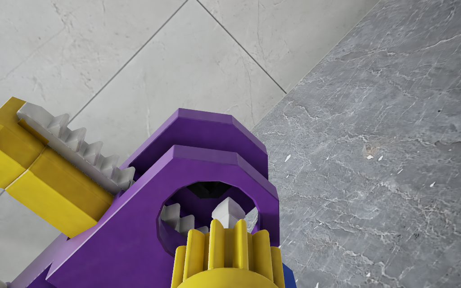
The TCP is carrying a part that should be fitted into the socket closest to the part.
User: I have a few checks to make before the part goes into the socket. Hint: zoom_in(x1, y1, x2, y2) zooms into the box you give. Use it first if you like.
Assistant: zoom_in(140, 88, 340, 288)
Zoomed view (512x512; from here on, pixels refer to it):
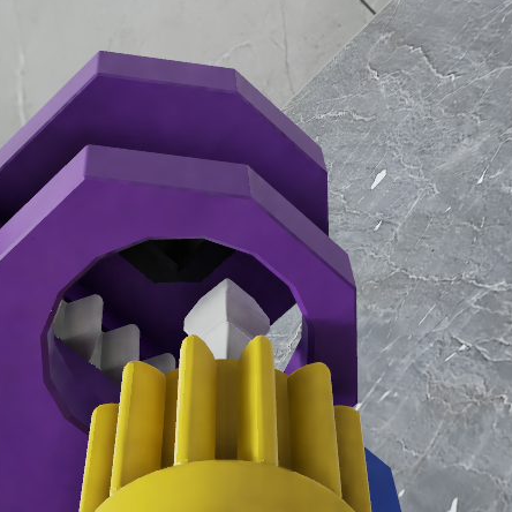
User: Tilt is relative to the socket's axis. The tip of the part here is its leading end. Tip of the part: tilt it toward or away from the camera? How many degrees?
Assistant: Away, 5°
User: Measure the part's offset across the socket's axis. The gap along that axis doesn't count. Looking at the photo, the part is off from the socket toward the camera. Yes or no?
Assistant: Yes
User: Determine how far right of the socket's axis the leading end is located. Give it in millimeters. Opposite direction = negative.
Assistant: 5.7
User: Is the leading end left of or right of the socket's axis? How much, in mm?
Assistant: 5.7 mm right
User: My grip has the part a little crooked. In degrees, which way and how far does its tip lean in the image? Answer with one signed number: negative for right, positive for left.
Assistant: -3°
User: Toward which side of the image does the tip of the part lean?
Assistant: Right
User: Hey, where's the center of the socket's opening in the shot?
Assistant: (176, 230)
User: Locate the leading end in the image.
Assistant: (227, 298)
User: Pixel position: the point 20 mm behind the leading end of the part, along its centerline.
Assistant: (226, 420)
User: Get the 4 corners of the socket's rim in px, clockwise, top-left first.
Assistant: (134, 231), (176, 193), (218, 230), (176, 267)
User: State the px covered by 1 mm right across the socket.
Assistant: 7.9
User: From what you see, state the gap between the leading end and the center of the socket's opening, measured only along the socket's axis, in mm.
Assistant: 19.6
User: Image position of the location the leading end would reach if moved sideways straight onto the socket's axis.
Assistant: (178, 314)
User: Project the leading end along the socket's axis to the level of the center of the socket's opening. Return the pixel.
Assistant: (220, 216)
